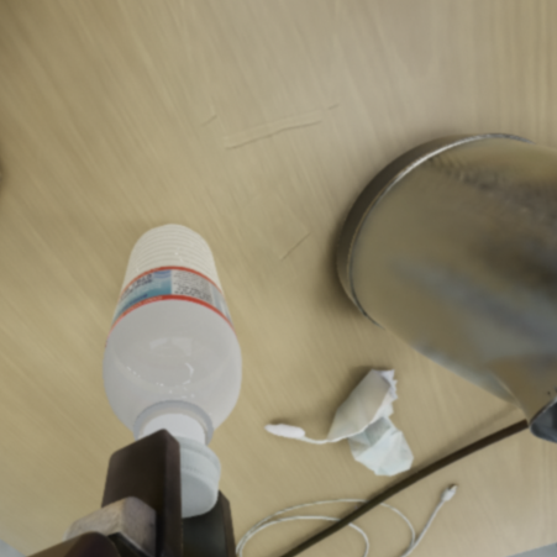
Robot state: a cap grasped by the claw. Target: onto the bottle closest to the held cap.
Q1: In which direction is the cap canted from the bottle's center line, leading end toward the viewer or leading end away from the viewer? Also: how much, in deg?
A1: 4.3 degrees toward
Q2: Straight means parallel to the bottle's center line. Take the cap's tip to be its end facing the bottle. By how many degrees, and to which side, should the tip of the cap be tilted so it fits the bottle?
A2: 8.7° to the left
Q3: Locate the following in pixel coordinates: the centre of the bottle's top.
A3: [173, 456]
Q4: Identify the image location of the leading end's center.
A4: [178, 463]
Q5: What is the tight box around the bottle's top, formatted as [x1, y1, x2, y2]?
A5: [140, 432, 206, 478]
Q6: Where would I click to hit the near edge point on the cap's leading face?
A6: [177, 435]
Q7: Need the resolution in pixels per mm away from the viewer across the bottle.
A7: 2.0
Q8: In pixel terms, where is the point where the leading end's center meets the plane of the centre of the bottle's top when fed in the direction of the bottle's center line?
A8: [178, 456]
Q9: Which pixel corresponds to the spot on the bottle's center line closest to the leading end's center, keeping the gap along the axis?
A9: [173, 463]
